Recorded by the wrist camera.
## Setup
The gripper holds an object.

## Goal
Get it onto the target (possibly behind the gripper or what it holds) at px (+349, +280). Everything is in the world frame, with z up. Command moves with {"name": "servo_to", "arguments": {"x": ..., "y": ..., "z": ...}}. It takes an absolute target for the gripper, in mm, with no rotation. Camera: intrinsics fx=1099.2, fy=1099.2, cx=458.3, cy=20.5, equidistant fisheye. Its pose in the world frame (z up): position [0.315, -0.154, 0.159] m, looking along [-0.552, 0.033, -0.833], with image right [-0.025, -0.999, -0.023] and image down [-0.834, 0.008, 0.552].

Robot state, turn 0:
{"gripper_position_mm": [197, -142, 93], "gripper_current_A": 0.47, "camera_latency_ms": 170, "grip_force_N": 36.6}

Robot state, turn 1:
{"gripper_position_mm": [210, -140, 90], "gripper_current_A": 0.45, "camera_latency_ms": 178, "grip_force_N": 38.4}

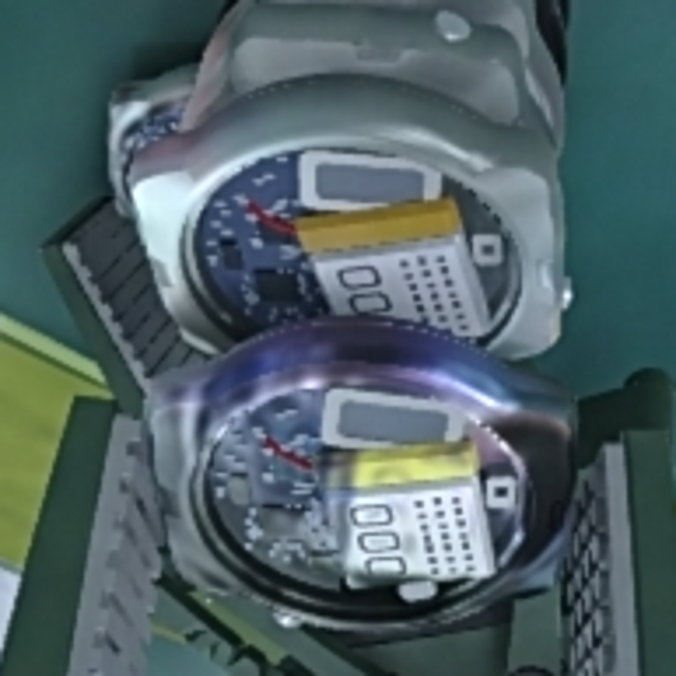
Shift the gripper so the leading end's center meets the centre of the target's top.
{"name": "servo_to", "arguments": {"x": 230, "y": -139, "z": 80}}

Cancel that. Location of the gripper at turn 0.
[197, -142, 93]
